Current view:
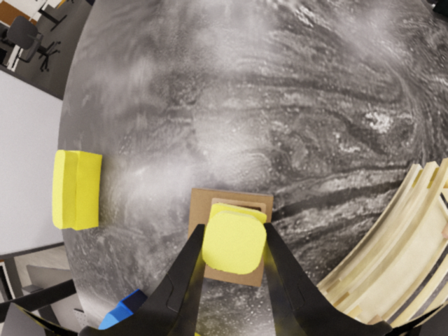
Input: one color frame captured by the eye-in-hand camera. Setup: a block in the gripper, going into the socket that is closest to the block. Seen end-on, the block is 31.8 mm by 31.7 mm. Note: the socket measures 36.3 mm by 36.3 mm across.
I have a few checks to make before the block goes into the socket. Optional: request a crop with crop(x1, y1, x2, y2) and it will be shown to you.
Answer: crop(180, 190, 280, 290)
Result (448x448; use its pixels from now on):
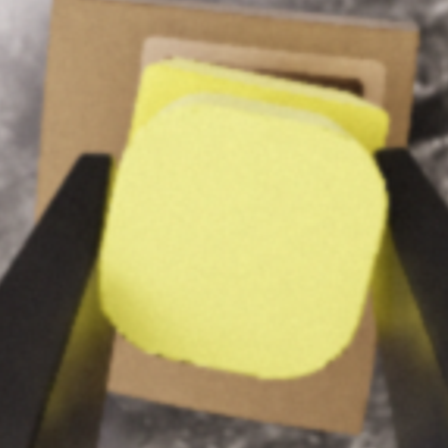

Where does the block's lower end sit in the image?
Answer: [243, 166]

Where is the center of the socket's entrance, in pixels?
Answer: [250, 169]

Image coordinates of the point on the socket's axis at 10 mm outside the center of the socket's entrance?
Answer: [240, 182]

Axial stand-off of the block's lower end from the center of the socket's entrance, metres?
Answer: 0.0064 m

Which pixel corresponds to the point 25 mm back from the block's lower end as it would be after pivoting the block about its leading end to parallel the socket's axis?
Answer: [210, 204]

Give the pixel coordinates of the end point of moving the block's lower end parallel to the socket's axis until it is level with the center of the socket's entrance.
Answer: [249, 158]

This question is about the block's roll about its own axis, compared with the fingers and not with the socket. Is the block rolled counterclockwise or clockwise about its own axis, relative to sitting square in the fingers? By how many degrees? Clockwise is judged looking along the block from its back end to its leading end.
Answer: 13 degrees clockwise

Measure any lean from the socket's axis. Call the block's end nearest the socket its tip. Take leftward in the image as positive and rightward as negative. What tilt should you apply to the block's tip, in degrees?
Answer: -10°

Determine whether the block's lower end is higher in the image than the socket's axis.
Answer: yes

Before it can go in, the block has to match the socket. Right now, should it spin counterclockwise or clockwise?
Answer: counterclockwise

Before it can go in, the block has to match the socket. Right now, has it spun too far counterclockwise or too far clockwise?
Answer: clockwise

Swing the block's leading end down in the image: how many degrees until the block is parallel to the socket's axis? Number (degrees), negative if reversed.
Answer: -4

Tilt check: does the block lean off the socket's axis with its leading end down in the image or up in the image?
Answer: down

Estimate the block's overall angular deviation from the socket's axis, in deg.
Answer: 11

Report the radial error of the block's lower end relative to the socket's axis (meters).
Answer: 0.0019
